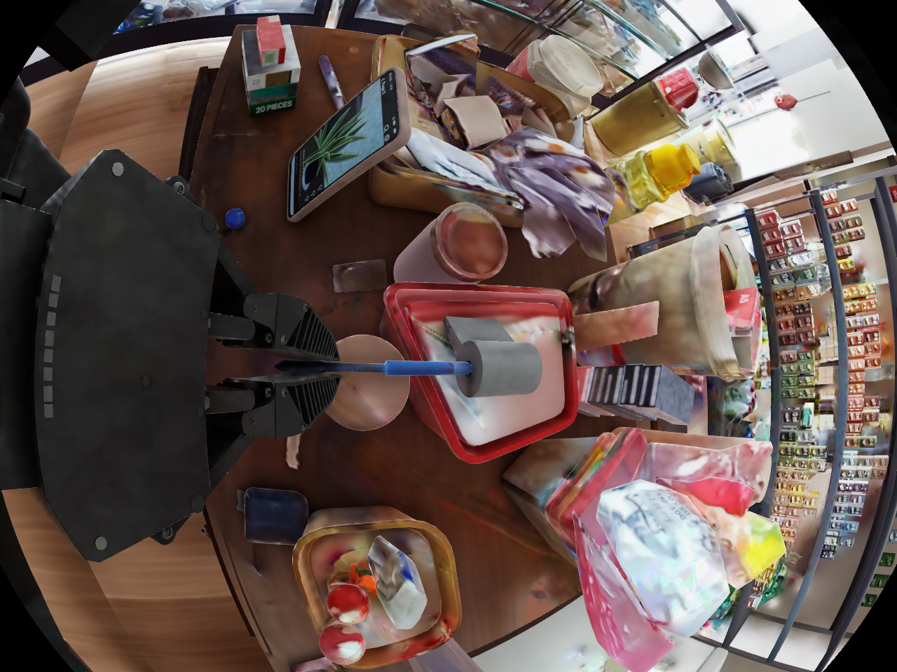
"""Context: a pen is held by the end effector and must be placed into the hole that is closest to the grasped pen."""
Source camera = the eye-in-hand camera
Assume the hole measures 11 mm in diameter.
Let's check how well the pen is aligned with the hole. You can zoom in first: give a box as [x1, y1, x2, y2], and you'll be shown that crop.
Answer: [420, 310, 520, 410]
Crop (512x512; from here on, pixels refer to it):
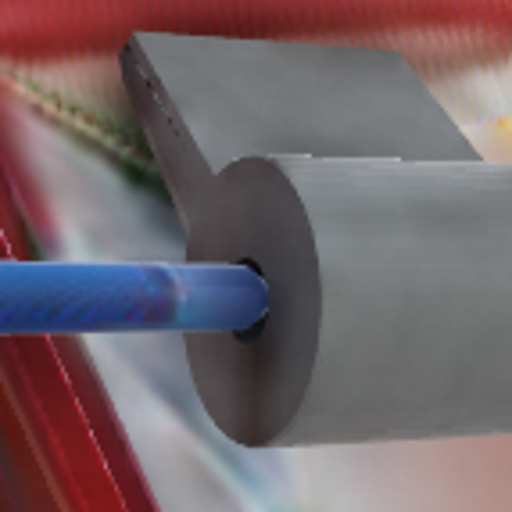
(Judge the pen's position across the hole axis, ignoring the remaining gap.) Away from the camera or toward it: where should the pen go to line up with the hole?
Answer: Away from it
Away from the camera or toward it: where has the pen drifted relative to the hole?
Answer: Toward it
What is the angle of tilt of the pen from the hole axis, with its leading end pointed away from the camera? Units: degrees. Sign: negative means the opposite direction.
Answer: -1
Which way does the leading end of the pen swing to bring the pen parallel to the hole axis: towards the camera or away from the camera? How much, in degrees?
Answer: away, 1 degree
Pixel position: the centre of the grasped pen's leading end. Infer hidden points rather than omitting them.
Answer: (259, 297)
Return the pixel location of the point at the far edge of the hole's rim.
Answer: (225, 301)
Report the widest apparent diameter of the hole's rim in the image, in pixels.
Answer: 87 px
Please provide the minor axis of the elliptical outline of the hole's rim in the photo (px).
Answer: 42 px
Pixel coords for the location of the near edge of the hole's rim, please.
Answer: (268, 301)
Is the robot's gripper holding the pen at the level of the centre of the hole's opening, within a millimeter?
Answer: yes
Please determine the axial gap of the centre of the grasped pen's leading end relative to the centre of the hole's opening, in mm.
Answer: 0.4 mm
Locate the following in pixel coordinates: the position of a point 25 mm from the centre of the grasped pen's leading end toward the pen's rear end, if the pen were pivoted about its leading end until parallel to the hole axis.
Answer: (70, 297)
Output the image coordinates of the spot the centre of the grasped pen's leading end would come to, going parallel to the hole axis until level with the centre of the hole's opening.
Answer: (262, 297)
